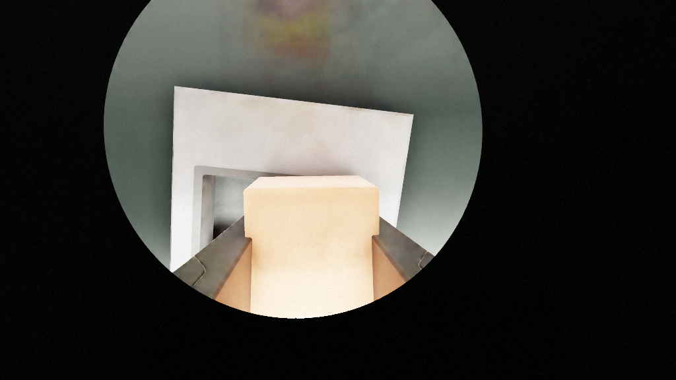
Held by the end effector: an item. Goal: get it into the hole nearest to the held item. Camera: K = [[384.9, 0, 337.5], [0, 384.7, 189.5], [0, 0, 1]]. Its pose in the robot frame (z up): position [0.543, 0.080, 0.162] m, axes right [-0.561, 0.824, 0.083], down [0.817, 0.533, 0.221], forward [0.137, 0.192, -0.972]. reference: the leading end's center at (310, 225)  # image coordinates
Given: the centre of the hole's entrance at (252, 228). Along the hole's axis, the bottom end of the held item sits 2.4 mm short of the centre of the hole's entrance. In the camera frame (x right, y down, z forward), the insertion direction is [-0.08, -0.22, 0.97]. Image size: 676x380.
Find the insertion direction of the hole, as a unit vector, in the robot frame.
[0.00, 0.00, -1.00]

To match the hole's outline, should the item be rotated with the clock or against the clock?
with

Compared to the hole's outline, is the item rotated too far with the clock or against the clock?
against

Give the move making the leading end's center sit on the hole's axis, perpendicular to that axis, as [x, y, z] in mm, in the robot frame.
[12.6, -16.1, 0.0]

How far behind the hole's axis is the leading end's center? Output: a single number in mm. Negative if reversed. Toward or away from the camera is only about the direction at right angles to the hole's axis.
-6

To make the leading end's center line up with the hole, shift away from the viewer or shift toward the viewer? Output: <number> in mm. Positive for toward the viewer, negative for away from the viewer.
-6

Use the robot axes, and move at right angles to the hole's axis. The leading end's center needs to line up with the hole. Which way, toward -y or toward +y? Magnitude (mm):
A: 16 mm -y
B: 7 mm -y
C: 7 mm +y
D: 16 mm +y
A

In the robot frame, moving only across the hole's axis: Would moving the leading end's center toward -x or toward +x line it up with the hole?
+x

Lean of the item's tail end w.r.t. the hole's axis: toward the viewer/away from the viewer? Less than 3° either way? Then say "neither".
toward

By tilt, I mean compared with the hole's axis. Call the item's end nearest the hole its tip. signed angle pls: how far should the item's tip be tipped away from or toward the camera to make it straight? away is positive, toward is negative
-6°

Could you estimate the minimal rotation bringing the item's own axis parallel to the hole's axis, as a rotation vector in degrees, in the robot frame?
[-3, 5, 0]
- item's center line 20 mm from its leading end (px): (312, 239)
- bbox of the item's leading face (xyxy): [258, 175, 360, 275]
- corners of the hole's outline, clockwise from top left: (202, 174), (308, 184), (298, 278), (198, 271)
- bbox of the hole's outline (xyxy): [198, 174, 308, 278]
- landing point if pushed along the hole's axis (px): (310, 223)
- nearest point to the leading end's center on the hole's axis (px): (251, 230)
